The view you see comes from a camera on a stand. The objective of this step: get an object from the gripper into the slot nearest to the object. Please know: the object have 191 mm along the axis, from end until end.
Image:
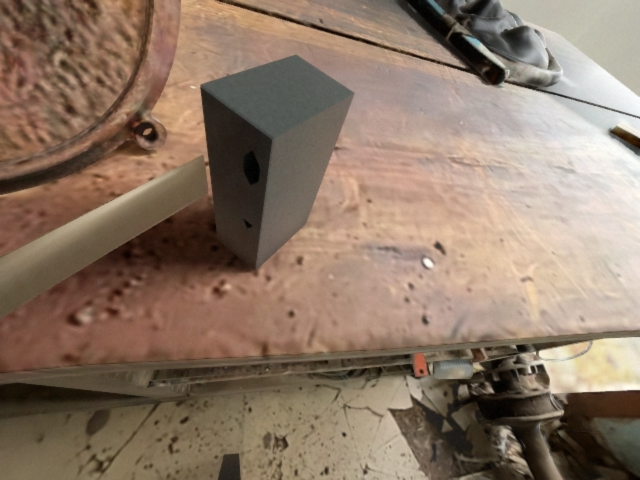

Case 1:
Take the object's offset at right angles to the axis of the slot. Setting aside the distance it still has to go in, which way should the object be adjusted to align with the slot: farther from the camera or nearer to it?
Farther
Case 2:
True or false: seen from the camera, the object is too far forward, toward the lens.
True
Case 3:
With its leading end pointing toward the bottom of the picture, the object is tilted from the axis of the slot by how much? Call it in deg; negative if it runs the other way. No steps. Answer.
1
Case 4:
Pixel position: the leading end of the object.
(205, 175)
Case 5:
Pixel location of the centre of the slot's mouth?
(251, 169)
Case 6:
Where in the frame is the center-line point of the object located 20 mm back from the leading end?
(124, 219)
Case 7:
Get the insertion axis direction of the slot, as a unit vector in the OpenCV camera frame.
[0.57, -0.59, 0.57]
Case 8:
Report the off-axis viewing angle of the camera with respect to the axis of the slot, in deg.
57 degrees
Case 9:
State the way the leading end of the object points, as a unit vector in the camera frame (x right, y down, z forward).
[0.58, -0.59, 0.57]
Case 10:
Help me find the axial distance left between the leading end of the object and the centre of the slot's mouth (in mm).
15 mm
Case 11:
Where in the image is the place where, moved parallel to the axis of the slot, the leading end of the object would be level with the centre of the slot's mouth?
(249, 151)
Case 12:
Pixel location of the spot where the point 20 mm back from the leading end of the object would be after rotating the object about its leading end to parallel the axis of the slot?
(125, 220)
